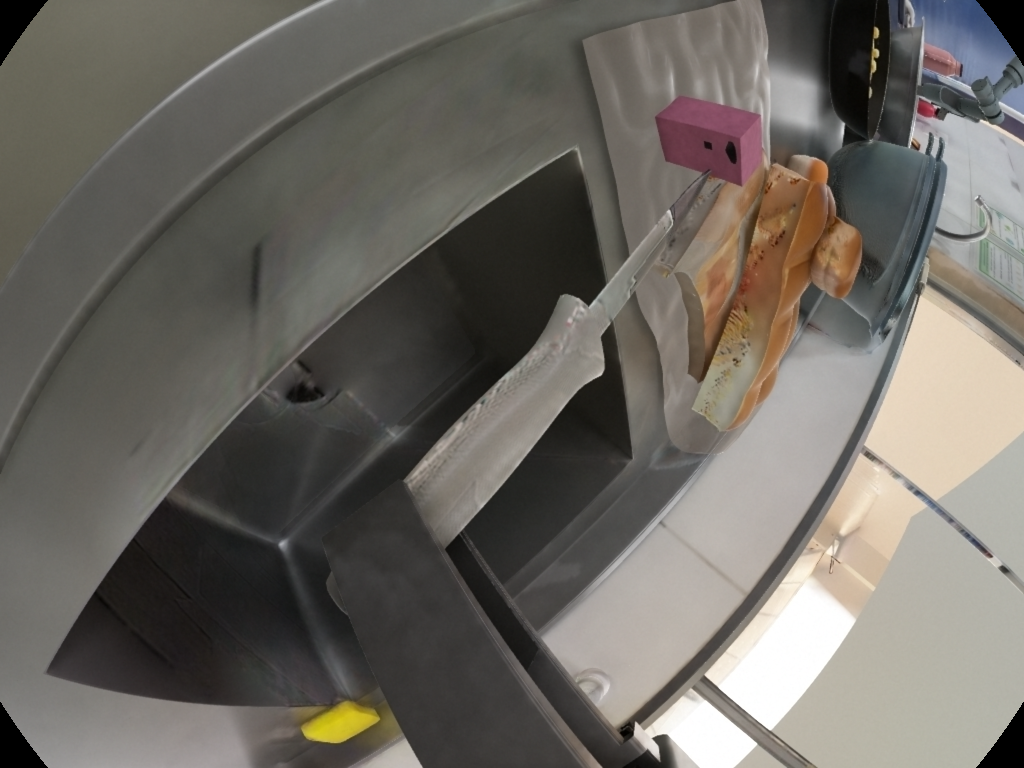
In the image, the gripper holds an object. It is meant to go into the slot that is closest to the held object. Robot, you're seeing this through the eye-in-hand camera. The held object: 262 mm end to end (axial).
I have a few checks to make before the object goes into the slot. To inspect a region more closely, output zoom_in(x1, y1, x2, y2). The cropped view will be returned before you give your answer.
zoom_in(670, 100, 770, 200)
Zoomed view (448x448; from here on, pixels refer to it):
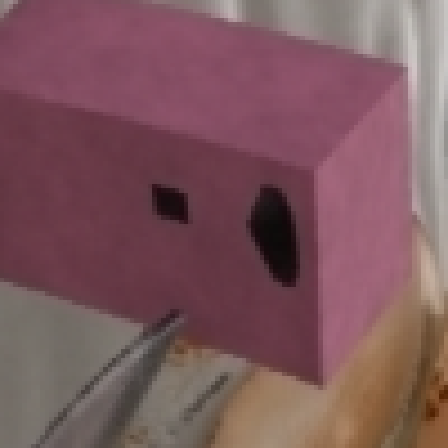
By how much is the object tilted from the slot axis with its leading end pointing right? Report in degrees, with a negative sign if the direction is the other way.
-1
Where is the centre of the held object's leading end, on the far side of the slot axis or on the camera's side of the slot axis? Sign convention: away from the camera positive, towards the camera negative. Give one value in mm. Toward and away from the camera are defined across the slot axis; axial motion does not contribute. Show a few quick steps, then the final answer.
Leading end at [179, 318], slot at [272, 235]
Gap along the axis ≈ 20.3 mm
Pushed straight in, it lands at [247, 242]
Its miss has a component of 22.9 px away from the camera
Scale that way ≈ 5.14 px/mm
Offset = 22.9 / 5.14 = 4.5 mm
Answer: 4.5
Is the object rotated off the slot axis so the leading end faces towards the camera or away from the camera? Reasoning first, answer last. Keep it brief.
Leading end at [179, 318]
30 mm back along its center line: [98, 416]
If it were straight, that would be at [63, 447]
The difference has a component of 39.6 px towards the camera
At about 5.1 px/mm, that's 39.6 / 5.1 = 7.8 mm
Its tail end leans asin(7.8 / 30) = 15° that way, so its leading end points away from the camera
Answer: Away
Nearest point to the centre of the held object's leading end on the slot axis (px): [205, 311]
